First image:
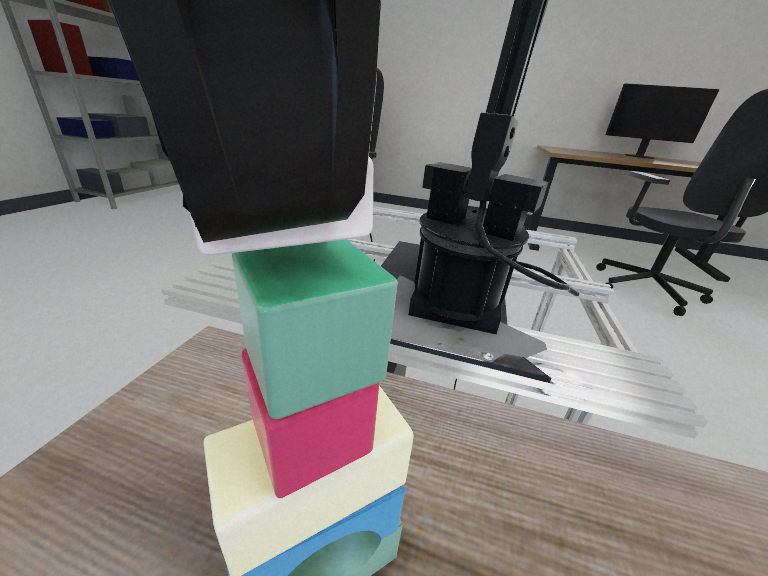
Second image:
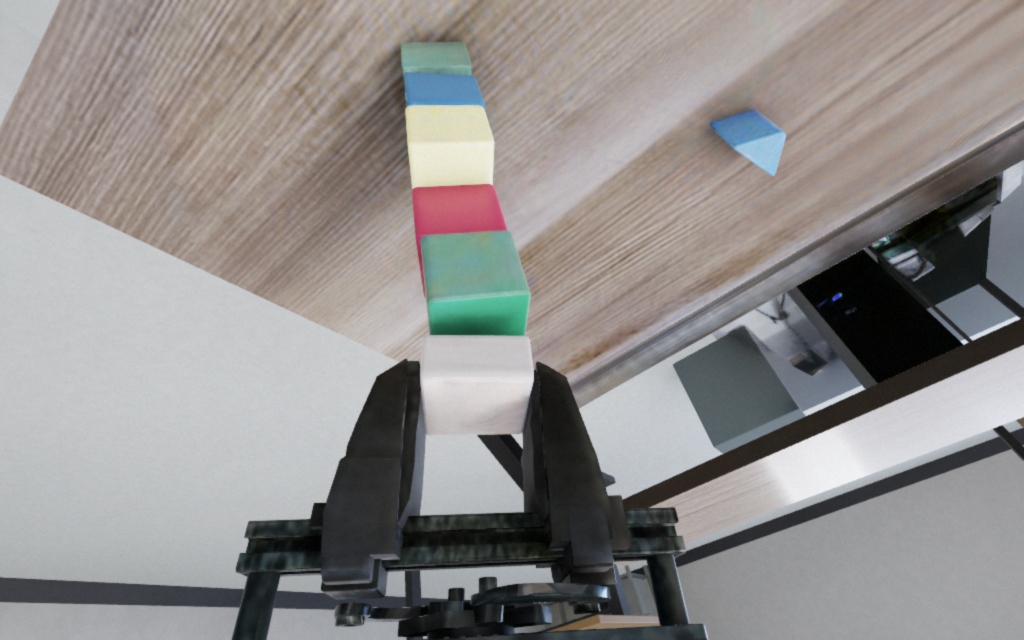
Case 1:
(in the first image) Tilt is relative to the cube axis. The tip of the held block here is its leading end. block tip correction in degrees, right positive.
-2
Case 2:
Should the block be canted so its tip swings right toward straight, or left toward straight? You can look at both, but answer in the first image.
Left
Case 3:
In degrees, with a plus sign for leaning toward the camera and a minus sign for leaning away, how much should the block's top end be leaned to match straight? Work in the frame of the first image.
+6°
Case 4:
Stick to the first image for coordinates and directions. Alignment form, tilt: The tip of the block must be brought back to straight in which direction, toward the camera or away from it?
The tip must be brought back 6° away from the camera.
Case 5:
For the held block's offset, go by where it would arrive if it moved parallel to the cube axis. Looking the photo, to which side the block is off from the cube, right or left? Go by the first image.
Left
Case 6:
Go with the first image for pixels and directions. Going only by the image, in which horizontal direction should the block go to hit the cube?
Rightward
